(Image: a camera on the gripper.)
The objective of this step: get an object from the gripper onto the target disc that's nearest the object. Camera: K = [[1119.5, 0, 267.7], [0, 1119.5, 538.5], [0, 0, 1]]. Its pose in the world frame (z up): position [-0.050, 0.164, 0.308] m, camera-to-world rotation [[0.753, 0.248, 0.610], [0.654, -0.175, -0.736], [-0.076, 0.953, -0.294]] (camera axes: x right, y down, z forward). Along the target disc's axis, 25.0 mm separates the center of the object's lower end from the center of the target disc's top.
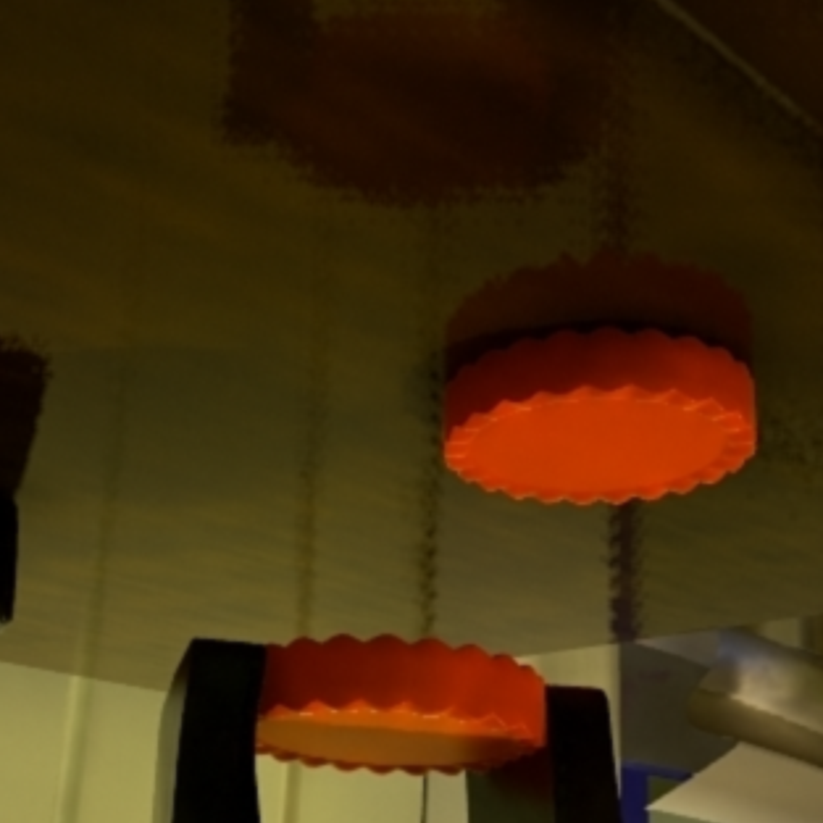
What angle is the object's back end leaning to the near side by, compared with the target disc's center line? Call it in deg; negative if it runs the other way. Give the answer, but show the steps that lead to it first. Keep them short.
If it were straight, the object would be seen about 80° from end-on
It's seen about 75° from end-on
Its back end leans 80 - 75 = 5° to the near side, so its leading end points to the far side
Final answer: 5

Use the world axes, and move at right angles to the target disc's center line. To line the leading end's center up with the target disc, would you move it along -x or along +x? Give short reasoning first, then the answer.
Move right ≈ 20.9 mm, along [0.62, 0.78, 0.00]
Move to the far side ≈ 1.0 mm, along [0.78, -0.62, 0.00]
x: 20.9 × 0.62 + 1.0 × 0.78 = 13.7 mm
Final answer: +x

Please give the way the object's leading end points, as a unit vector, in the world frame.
[0.05, -0.07, -1.00]

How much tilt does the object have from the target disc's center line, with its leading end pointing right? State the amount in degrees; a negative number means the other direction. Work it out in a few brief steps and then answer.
Leading end at (384, 679)
10 mm back along its center line: (381, 777)
If it were straight, that would be at (380, 778)
The difference has a component of 2.0 px right
At about 10.09 px/mm, that's 2.0 / 10.09 = 0.2 mm
Its back end leans asin(0.2 / 10) = 1° that way, so its leading end points left
Final answer: -1

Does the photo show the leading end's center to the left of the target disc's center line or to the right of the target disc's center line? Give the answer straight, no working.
left

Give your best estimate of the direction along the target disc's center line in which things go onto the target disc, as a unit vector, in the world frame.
[0.00, 0.00, -1.00]

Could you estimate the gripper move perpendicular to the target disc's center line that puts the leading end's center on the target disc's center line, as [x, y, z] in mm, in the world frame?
[13.8, 15.8, 0.0]

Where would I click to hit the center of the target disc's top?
(593, 455)

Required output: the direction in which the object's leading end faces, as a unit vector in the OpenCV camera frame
[0.07, -0.93, 0.37]

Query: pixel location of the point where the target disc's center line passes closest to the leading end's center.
(596, 690)

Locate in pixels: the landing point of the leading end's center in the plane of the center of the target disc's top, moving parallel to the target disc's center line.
(395, 451)
